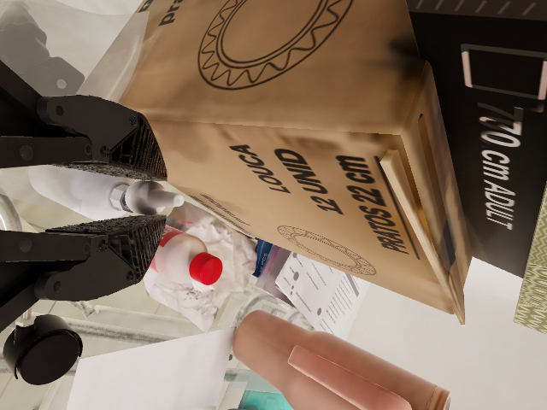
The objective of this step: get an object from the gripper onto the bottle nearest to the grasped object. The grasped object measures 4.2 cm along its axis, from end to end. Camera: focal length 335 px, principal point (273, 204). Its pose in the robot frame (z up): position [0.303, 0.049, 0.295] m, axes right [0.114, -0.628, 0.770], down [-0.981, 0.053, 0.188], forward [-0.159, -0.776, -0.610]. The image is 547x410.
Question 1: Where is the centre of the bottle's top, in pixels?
(132, 200)
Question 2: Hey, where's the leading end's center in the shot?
(141, 197)
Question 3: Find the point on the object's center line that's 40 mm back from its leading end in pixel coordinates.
(177, 199)
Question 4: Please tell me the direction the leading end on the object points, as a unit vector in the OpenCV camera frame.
[-0.72, -0.05, 0.70]
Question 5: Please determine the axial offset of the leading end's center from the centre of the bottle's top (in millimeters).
1.7 mm
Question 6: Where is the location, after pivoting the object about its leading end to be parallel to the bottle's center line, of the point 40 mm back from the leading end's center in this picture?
(183, 211)
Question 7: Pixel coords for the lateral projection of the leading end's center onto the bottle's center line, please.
(133, 200)
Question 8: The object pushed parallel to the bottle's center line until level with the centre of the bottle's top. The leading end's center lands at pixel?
(139, 196)
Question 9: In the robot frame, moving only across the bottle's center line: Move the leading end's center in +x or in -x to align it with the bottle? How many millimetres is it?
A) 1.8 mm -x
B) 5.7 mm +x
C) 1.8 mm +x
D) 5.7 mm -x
A
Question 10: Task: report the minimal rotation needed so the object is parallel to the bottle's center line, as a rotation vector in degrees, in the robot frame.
[5, -8, 0]
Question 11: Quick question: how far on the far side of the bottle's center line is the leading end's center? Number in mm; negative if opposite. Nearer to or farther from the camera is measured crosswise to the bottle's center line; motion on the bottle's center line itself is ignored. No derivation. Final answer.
3.7
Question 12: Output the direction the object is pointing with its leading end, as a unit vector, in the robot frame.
[-0.15, -0.09, -0.98]
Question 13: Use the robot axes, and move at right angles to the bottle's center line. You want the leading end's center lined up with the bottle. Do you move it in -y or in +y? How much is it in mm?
+y, 4.5 mm
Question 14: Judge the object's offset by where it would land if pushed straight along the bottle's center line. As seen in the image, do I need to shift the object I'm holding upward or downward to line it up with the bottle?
downward
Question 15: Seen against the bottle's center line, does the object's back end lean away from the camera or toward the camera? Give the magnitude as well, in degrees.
Toward, 8°
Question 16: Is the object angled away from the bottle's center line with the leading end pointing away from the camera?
Yes
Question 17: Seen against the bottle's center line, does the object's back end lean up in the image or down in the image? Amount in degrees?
Up, 6°
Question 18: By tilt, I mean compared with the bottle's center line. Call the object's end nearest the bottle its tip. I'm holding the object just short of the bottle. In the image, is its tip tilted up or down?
Down
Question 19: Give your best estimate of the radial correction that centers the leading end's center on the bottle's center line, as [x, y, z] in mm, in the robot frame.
[-1.8, 4.5, 0.0]
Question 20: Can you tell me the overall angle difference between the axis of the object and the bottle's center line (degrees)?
10°
